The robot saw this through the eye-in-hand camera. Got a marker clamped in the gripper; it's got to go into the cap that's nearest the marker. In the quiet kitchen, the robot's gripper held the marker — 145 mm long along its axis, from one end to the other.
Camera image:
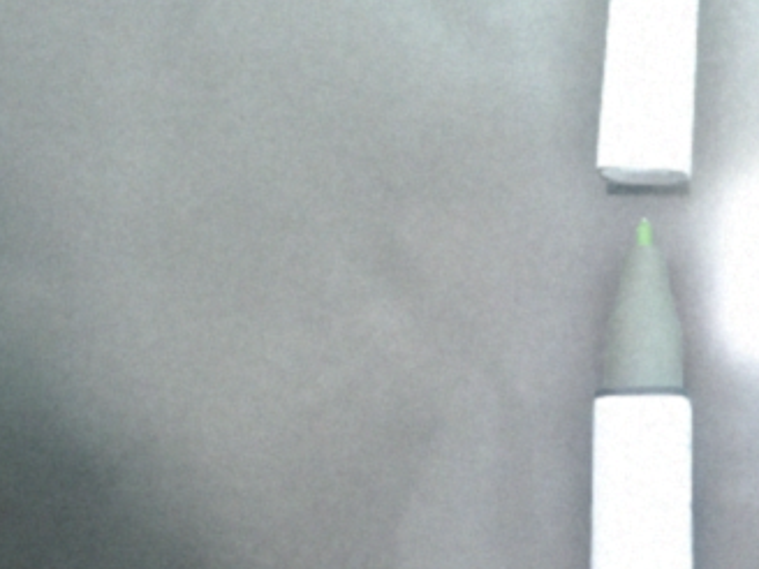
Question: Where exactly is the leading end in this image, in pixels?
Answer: (644, 217)
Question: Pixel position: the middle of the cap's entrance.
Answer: (644, 177)
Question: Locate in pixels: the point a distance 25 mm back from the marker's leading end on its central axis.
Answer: (643, 368)
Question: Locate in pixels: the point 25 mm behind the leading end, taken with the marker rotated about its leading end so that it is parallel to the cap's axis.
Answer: (635, 373)
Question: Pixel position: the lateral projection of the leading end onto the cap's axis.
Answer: (641, 216)
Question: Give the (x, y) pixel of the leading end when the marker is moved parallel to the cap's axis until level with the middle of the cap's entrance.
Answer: (646, 178)
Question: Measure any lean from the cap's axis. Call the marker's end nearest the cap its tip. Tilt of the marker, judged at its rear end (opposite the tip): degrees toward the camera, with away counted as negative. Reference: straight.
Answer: 16°
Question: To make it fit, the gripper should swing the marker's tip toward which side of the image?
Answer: Right
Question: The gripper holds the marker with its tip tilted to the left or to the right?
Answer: The tip is tilted to the left.
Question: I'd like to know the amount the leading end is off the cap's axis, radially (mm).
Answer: 1
